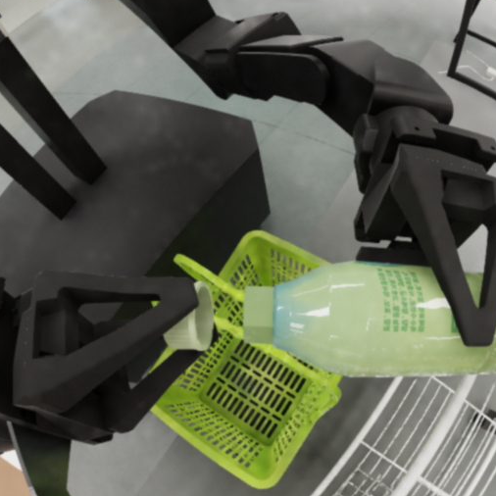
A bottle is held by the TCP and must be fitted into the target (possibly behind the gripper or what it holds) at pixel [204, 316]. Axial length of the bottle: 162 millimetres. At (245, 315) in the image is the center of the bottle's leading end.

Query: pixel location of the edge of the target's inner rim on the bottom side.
(204, 346)
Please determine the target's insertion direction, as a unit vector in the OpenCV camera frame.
[-0.99, 0.02, 0.17]
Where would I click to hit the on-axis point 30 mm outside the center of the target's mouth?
(268, 314)
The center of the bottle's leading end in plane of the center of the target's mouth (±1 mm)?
No
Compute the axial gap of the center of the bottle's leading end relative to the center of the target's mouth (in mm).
19
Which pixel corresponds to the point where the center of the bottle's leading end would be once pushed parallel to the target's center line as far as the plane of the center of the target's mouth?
(204, 315)
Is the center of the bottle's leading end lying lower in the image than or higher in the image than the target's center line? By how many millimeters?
0 mm
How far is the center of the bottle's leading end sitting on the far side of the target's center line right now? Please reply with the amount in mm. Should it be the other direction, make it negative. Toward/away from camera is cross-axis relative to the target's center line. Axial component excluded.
0
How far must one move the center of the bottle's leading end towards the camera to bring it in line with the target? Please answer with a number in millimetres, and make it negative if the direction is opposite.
0
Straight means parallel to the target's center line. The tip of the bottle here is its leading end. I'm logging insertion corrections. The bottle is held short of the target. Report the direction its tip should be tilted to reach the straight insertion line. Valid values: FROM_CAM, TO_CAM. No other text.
FROM_CAM
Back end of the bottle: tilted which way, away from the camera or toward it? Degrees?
Away from the camera, 5°
